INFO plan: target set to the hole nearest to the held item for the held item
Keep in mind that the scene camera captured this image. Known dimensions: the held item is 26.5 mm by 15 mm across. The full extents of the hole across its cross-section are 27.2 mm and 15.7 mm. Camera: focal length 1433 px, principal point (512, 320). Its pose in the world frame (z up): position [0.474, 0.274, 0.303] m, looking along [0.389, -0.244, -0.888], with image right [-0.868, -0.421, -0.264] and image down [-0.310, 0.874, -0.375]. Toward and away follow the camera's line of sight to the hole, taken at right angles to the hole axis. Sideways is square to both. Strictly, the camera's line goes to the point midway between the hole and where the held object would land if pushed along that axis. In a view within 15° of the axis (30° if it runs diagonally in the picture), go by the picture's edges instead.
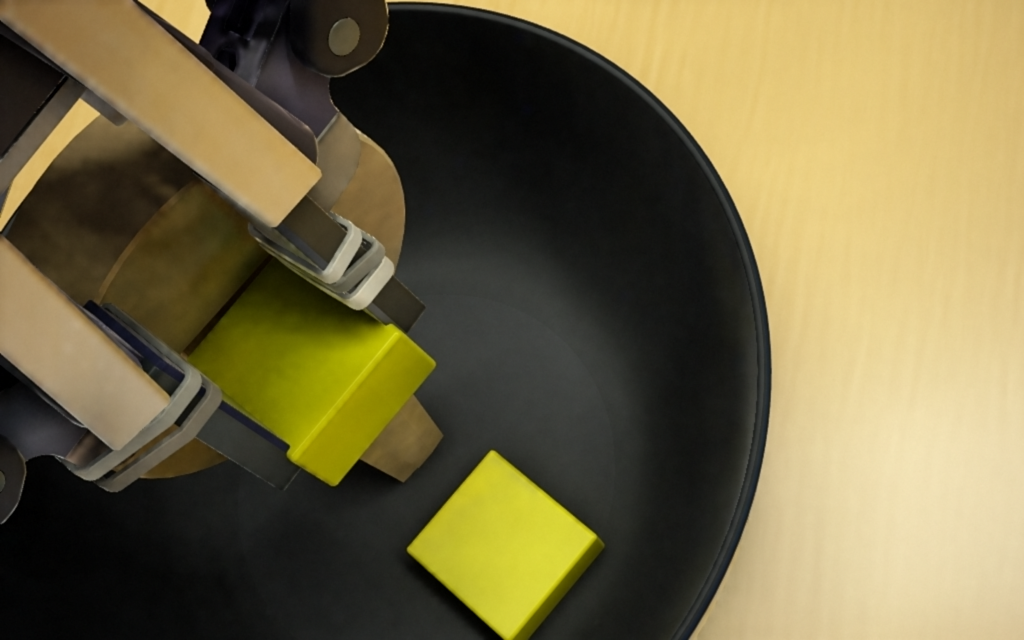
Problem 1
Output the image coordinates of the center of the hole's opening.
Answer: (253, 311)
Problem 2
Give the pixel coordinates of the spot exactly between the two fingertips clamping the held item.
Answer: (320, 371)
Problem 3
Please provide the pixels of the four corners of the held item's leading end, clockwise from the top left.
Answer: (286, 238), (328, 275), (229, 391), (182, 360)
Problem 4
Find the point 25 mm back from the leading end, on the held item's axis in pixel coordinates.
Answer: (349, 396)
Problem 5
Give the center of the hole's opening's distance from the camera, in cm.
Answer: 25.1 cm
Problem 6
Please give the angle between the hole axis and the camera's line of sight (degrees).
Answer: 56 degrees
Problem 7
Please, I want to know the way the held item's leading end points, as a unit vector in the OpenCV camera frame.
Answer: [-0.69, -0.52, 0.51]
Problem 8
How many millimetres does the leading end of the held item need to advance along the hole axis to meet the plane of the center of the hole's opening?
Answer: 2.2 mm
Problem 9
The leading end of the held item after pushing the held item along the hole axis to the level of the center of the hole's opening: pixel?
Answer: (249, 309)
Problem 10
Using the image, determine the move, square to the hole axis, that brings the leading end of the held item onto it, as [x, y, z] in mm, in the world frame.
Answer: [-0.1, -0.2, -1.5]
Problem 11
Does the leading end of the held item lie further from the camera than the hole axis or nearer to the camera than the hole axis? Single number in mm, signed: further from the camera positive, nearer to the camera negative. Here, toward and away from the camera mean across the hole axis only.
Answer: -1.5
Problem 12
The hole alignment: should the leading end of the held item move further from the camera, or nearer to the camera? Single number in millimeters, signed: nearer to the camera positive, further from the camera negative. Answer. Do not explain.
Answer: -1.5
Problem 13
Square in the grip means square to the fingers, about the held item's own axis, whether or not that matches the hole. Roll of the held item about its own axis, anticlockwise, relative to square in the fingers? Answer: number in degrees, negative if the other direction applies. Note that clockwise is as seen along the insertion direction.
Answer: 0
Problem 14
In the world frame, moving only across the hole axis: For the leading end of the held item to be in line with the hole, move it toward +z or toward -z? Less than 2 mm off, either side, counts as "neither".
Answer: neither
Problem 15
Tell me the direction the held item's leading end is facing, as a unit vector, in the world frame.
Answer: [0.95, -0.29, -0.08]
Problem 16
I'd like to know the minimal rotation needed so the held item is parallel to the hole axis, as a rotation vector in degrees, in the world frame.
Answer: [-1, -4, 0]
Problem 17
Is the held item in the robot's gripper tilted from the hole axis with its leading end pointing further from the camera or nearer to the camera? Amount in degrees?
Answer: further, 4 degrees
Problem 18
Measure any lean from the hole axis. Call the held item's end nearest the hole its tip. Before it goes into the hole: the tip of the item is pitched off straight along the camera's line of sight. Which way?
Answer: Away from the lens
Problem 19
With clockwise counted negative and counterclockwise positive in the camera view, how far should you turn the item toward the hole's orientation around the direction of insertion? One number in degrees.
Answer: -2°
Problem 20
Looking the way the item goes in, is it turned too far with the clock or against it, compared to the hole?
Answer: Against it
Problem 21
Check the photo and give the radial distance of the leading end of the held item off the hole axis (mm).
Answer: 1.5 mm
